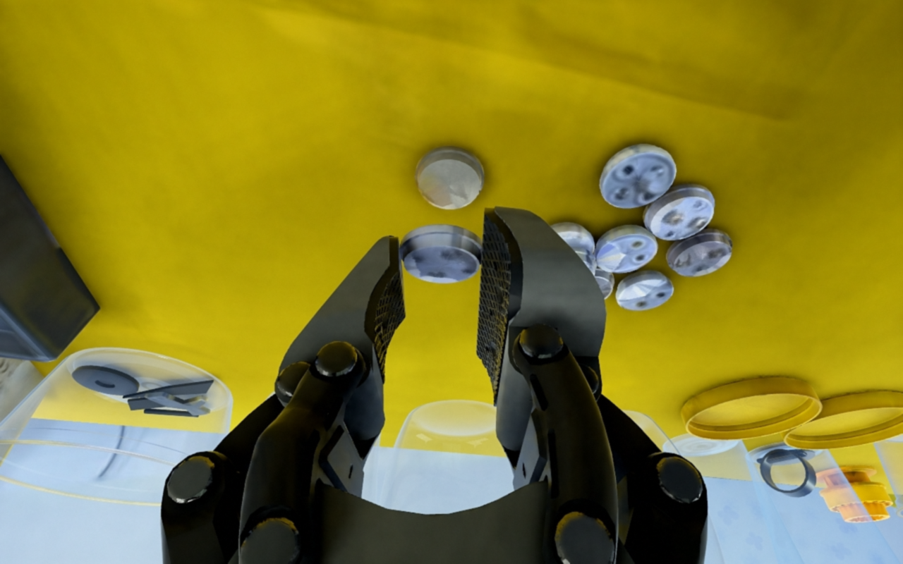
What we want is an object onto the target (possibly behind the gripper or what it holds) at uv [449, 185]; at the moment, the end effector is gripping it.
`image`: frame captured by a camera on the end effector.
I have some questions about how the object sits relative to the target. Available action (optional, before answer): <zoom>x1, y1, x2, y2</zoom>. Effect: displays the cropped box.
<zoom>340, 110, 550, 320</zoom>
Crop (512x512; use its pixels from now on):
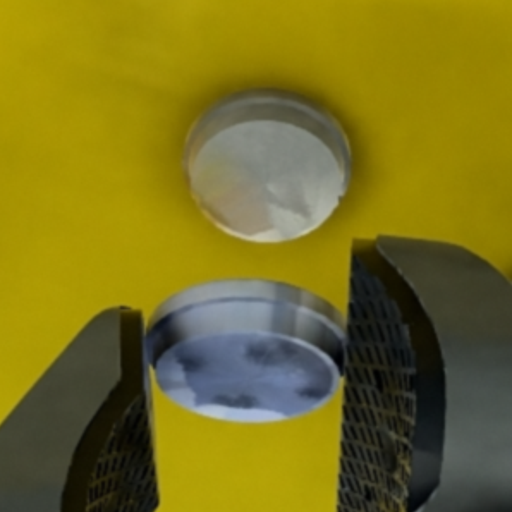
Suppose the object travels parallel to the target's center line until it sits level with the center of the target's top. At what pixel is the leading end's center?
[256, 159]
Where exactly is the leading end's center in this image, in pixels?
[249, 334]
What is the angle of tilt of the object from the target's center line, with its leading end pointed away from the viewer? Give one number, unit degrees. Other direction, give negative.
-12
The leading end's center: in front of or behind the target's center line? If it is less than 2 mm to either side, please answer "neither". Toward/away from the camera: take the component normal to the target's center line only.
In front
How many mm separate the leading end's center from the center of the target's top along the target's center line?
36.1 mm
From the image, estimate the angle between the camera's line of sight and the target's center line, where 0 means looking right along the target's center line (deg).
38°
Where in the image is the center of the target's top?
[266, 185]
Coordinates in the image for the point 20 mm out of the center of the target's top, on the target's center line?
[263, 275]
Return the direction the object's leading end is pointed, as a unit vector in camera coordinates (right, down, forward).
[0.03, -0.89, 0.46]
